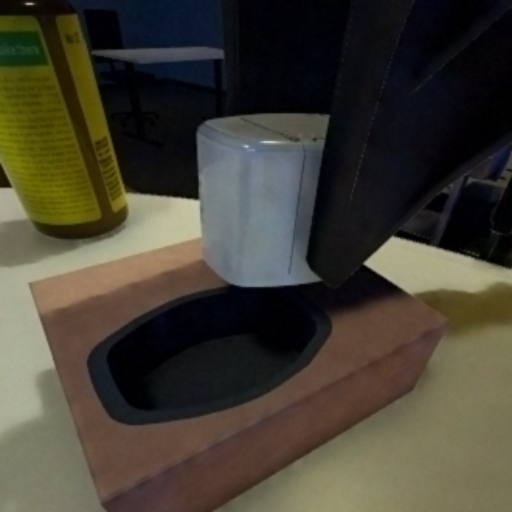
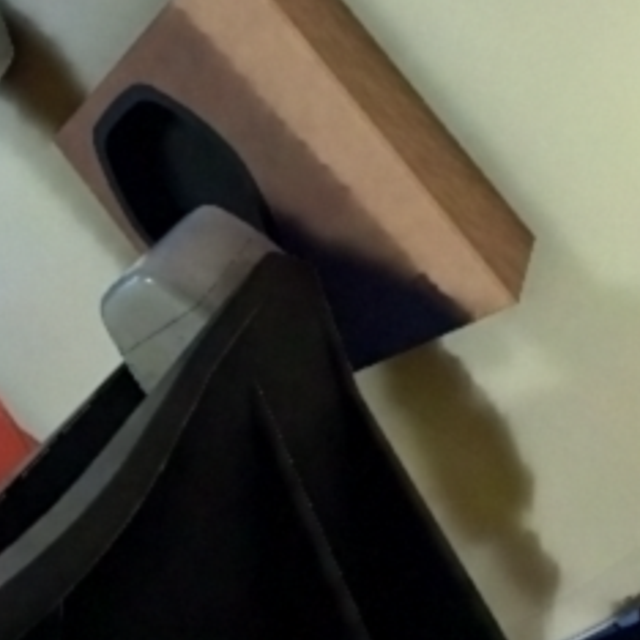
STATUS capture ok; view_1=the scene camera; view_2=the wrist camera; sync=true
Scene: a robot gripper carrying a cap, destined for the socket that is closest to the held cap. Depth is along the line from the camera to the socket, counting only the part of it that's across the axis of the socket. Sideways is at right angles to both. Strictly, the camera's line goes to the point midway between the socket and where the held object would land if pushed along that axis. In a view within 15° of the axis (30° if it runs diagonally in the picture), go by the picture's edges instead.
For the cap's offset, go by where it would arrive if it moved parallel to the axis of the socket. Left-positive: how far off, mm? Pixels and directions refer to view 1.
-18.3 mm
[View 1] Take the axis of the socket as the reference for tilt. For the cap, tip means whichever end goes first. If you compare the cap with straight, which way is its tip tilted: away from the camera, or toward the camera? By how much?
Toward the camera, 3 degrees
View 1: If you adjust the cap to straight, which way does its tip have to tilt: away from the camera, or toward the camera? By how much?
Away from the camera, 3 degrees
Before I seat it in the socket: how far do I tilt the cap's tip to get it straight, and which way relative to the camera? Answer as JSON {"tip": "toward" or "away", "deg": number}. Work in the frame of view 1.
{"tip": "away", "deg": 3}
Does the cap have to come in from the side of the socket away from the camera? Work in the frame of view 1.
Yes
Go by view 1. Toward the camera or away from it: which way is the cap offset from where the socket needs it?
Away
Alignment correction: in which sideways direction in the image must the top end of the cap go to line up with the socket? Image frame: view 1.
Left
